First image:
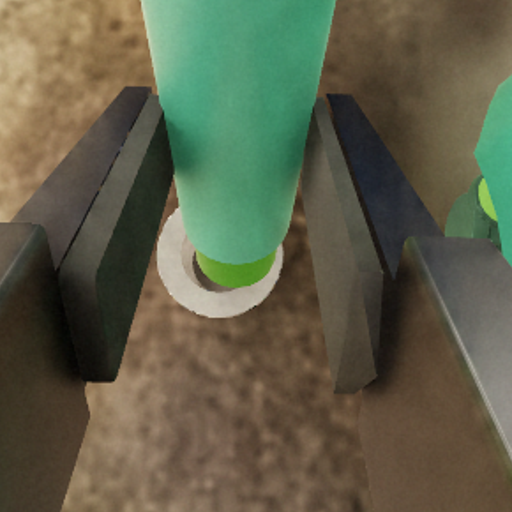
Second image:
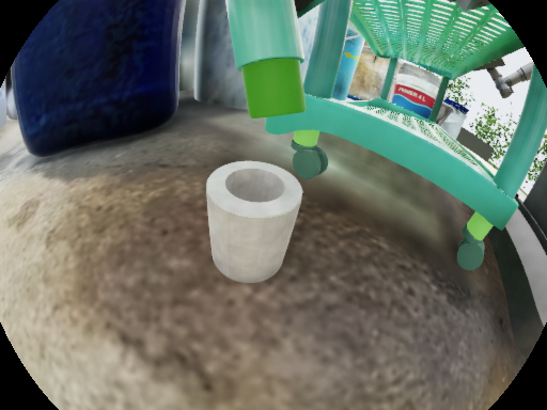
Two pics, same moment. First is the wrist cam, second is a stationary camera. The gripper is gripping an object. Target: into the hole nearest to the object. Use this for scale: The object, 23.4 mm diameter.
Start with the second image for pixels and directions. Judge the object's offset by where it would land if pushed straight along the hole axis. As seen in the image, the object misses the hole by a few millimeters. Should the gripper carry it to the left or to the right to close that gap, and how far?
To the left, 4.6 mm
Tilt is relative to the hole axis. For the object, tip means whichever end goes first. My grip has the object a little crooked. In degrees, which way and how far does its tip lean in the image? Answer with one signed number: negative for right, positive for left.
-16.8°
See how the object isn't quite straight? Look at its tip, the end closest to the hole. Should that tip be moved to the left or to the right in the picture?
Left
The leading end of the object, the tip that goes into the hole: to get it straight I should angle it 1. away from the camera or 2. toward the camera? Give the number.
1
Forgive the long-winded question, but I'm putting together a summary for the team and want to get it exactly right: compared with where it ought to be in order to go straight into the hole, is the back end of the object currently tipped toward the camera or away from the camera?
Away
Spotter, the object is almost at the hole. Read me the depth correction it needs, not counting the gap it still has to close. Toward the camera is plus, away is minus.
+3.0 mm
